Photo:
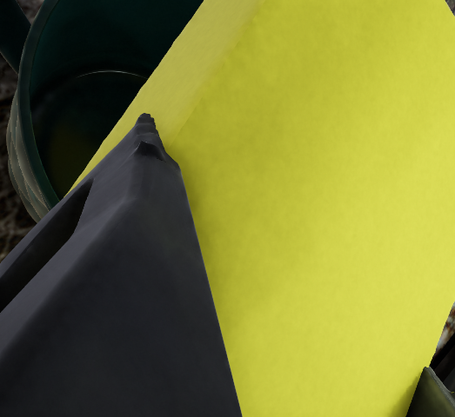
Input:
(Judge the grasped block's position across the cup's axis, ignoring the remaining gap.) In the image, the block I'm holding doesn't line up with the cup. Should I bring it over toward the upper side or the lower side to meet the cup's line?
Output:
upper
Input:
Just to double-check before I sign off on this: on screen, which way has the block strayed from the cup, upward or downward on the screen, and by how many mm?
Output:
Downward, 19.4 mm
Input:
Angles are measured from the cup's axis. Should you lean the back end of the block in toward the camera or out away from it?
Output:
toward
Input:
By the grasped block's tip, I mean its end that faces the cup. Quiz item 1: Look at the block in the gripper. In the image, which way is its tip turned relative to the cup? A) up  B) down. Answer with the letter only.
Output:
A
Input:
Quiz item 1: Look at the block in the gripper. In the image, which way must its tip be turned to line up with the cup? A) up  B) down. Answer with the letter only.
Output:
B
